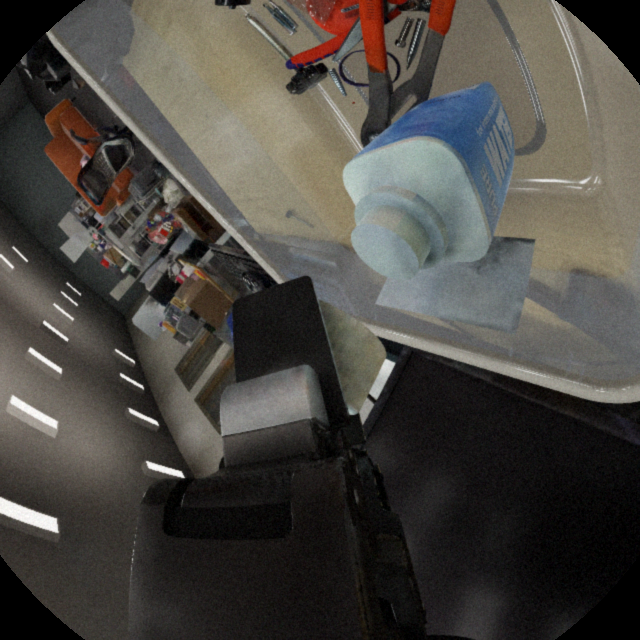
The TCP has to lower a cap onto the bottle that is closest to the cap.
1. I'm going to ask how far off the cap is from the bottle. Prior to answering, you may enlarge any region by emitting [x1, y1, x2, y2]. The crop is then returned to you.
[230, 180, 450, 400]
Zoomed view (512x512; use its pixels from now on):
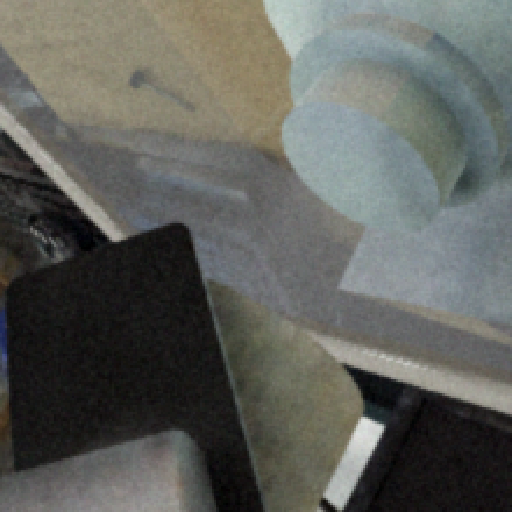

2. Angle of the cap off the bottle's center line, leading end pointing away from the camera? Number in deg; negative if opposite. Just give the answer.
4

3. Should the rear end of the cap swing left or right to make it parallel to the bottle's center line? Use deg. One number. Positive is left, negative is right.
6

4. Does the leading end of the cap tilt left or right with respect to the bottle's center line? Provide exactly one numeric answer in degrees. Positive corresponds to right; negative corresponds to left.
-6

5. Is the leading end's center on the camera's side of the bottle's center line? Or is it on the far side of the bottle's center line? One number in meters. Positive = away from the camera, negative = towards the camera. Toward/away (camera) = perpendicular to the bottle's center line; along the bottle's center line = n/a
0.0017
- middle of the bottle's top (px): x=357, y=172
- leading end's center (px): x=228, y=350
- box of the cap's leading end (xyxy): [102, 259, 364, 423]
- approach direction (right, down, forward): [0.57, -0.78, 0.25]
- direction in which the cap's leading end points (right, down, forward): [0.47, -0.82, 0.33]
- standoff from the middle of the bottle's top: 0.0347 m
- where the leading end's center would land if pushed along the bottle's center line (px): x=352, y=175
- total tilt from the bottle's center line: 8°
